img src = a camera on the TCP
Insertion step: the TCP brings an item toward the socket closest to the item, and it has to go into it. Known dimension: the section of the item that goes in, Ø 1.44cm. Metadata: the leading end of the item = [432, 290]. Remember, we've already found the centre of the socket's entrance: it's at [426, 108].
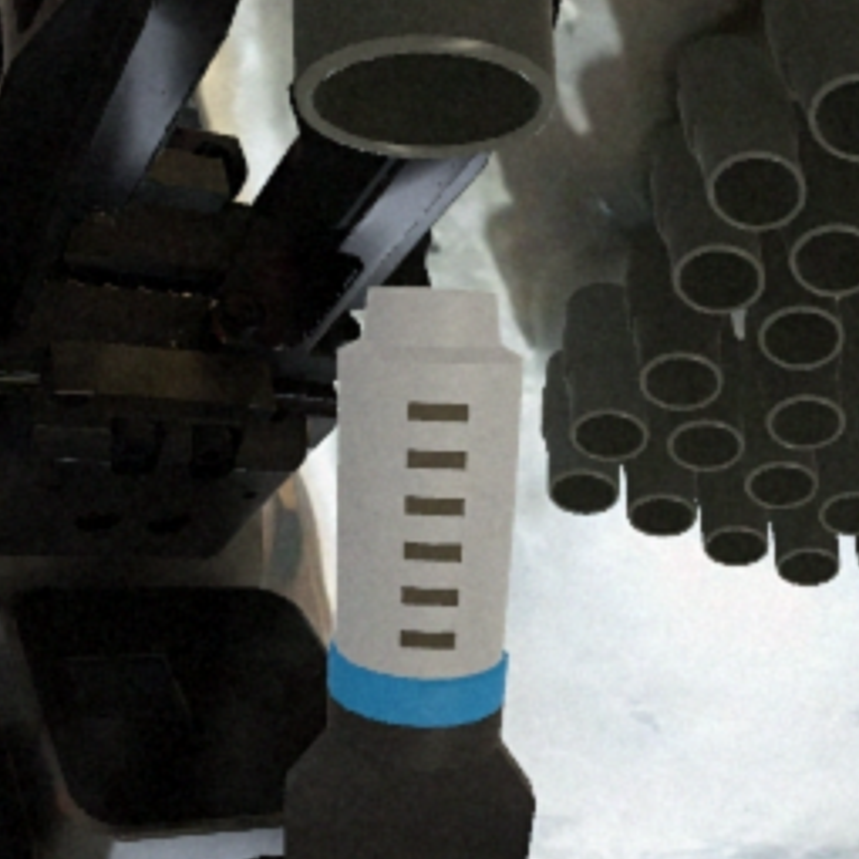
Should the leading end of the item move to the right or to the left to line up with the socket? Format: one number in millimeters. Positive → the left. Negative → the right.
0
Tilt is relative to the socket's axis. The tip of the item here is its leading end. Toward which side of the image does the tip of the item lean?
Right
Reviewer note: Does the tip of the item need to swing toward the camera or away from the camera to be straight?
The tip needs to swing 20° away from the camera.
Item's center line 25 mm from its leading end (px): [422, 590]
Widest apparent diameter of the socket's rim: 232 px
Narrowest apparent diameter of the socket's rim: 99 px
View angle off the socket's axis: 63°
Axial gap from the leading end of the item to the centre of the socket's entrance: 16 mm
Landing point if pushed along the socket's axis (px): [426, 112]
